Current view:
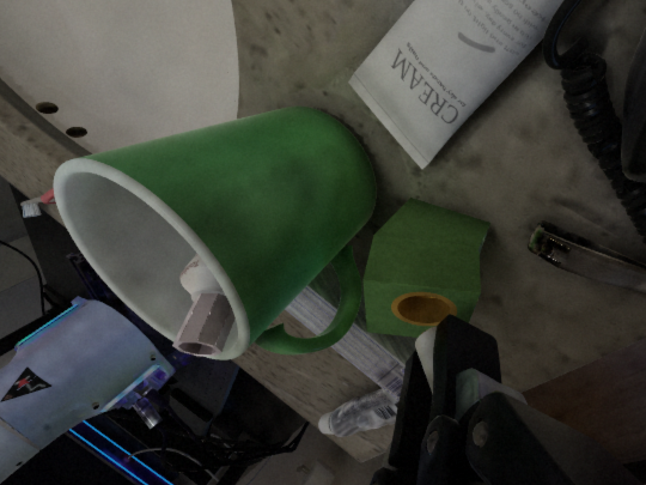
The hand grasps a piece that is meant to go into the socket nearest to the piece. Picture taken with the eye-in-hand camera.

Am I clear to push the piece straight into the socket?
No. Tilt the piece's back end 20° to the left and 4° away from the viewer, pivoting on its leading end. Shift the piece 5.6 mm to the left and 1.8 mm toward the viewer. Then push it straight in.
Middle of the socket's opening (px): (423, 310)
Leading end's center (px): (436, 337)
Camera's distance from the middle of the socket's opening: 13.7 cm
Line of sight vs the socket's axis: 61°
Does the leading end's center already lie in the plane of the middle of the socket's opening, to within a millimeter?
No
